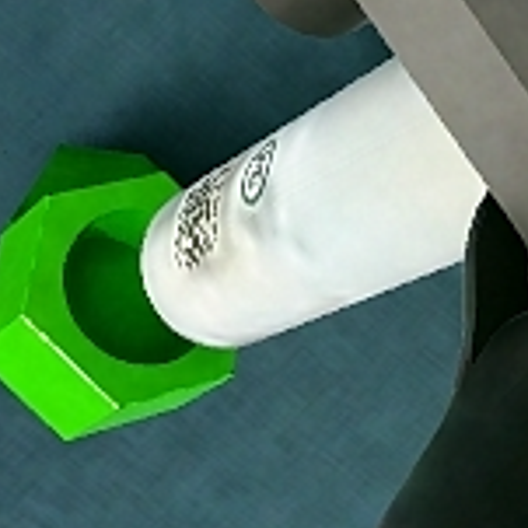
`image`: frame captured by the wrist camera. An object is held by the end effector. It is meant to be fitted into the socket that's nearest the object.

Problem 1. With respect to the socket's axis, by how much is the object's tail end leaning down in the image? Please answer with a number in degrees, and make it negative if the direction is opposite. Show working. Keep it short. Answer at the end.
Leading end at (221, 265)
50 mm back along its center line: (305, 222)
If it were straight, that would be at (323, 196)
The difference has a component of 28.8 px down in the image
At about 4.39 px/mm, that's 28.8 / 4.39 = 6.6 mm
Its tail end leans asin(6.6 / 50) = 8° that way, so its leading end points up in the image
=> +8
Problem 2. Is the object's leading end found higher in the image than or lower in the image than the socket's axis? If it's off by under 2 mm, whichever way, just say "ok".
Lower
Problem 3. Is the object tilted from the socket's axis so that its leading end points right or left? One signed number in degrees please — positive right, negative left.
+4
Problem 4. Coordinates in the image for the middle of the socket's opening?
(142, 285)
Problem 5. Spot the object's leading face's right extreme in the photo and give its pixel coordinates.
(298, 281)
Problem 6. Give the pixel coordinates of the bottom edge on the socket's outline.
(133, 364)
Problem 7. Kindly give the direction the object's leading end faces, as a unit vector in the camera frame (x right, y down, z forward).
[-0.51, 0.24, 0.83]
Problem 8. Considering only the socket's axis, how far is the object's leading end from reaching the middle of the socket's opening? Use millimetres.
34.0 mm
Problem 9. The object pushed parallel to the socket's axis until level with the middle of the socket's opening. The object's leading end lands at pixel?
(161, 306)
